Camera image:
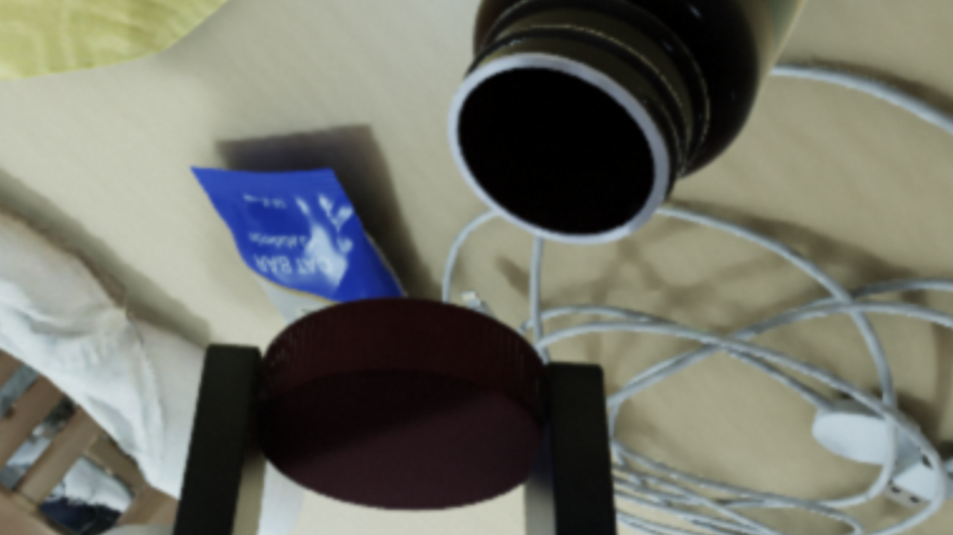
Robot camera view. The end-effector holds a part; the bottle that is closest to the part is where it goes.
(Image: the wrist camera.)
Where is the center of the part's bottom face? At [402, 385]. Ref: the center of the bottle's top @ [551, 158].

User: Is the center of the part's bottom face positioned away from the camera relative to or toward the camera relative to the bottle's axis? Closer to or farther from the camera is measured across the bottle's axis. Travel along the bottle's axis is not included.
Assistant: away
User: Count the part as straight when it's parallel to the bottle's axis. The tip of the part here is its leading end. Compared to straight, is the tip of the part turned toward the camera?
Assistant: No
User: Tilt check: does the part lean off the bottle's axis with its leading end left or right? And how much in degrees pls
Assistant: left, 24°
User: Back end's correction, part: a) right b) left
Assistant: b
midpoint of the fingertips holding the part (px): [402, 382]
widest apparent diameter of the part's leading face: 288 px
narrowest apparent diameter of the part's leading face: 157 px
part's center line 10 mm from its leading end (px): [399, 445]
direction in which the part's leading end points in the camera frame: [0.08, -0.84, 0.53]
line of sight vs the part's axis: 57°
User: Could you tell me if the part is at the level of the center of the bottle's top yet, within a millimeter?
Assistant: no
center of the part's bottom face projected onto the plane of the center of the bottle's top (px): [517, 202]
